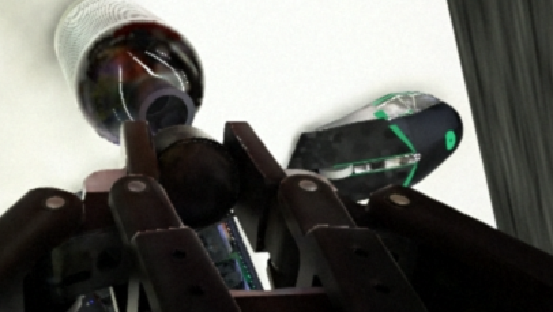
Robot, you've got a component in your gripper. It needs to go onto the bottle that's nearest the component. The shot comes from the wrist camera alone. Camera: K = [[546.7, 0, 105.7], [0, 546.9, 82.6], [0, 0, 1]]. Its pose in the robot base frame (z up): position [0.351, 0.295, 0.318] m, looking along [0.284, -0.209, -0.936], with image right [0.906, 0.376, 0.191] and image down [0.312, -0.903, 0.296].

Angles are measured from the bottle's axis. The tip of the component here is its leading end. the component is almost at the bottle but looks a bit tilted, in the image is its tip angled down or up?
its tip is angled down.

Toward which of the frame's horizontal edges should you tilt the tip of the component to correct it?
Toward the top edge

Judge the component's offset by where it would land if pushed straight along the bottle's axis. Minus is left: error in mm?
-7.2 mm

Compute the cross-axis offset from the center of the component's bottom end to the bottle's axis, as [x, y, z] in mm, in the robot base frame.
[5.8, 4.7, 0.0]

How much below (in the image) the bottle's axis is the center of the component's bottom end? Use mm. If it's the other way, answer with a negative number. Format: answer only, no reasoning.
2.2

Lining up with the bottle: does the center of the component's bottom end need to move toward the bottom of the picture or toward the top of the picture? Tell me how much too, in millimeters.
Up, 2.2 mm

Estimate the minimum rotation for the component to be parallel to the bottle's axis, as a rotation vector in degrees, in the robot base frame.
[8, 11, 0]

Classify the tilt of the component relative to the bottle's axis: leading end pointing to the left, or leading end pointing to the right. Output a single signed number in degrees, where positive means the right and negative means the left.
7

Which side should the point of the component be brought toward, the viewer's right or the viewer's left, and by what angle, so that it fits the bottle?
The viewer's left, 7°

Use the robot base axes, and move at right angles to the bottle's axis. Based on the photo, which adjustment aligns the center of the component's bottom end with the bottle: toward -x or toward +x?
+x

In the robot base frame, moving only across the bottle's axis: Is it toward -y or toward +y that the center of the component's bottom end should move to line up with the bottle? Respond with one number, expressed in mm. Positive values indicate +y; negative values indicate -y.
4.7

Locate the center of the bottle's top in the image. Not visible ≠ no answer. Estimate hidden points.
[166, 115]

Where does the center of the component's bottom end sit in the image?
[180, 166]

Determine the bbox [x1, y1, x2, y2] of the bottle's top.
[138, 87, 195, 142]

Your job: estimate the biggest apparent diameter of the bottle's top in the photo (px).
59 px

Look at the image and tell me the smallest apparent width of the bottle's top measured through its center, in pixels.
52 px

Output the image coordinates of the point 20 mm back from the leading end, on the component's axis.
[194, 184]

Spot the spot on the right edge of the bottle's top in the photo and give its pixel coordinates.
[195, 113]

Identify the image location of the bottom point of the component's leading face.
[180, 209]

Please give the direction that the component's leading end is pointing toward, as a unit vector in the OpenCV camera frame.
[-0.06, -0.09, 0.99]

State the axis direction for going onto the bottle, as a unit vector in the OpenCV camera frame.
[-0.19, -0.30, 0.94]

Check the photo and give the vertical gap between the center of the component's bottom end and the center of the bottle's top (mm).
38.1 mm

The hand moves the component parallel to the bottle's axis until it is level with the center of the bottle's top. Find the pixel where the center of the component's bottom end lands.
[148, 122]
